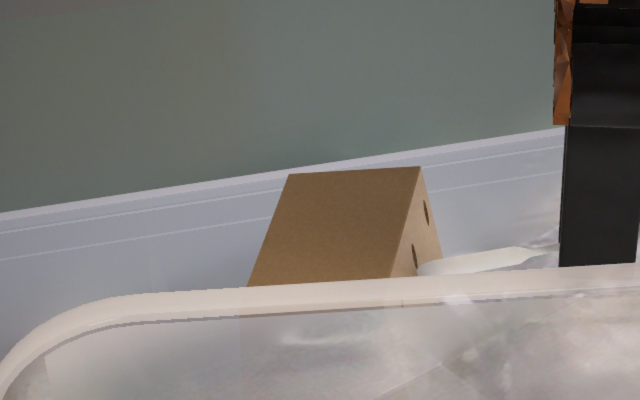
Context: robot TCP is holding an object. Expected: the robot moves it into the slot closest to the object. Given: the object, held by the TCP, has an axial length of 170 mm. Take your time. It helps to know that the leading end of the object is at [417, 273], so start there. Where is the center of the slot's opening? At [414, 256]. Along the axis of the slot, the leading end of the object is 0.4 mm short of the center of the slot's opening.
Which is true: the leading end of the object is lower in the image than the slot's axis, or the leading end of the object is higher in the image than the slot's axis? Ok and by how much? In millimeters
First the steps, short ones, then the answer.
Leading end at [417, 273], slot at [414, 256]
Gap along the axis ≈ 0.4 mm
Pushed straight in, it lands at [416, 273]
Its miss has a component of 16.7 px toward the bottom of the picture
Scale that way ≈ 3.29 px/mm
Offset = 16.7 / 3.29 = 5.1 mm
So: Lower, 5.1 mm

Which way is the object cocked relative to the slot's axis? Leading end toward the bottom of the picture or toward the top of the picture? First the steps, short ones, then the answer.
Leading end at [417, 273]
30 mm back along its center line: [513, 255]
If it were straight, that would be at [514, 269]
The difference has a component of 13.5 px toward the top of the picture
At about 3.35 px/mm, that's 13.5 / 3.35 = 4.0 mm
Its rear end leans asin(4.0 / 30) = 8° that way, so its leading end points toward the bottom of the picture
So: Down

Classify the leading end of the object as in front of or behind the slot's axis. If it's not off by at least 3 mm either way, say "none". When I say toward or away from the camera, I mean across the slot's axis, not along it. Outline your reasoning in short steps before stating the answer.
Leading end at [417, 273], slot at [414, 256]
Gap along the axis ≈ 0.4 mm
Pushed straight in, it lands at [416, 273]
Its miss has a component of 1.1 px away from the viewer
Scale that way ≈ 0.85 px/mm
Offset = 1.1 / 0.85 = 1.3 mm
So: none

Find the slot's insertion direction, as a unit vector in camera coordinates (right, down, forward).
[-0.95, 0.05, 0.31]

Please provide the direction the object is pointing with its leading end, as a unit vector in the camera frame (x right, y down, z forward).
[-0.94, 0.18, 0.27]

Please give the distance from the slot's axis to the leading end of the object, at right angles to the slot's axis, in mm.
5.2 mm
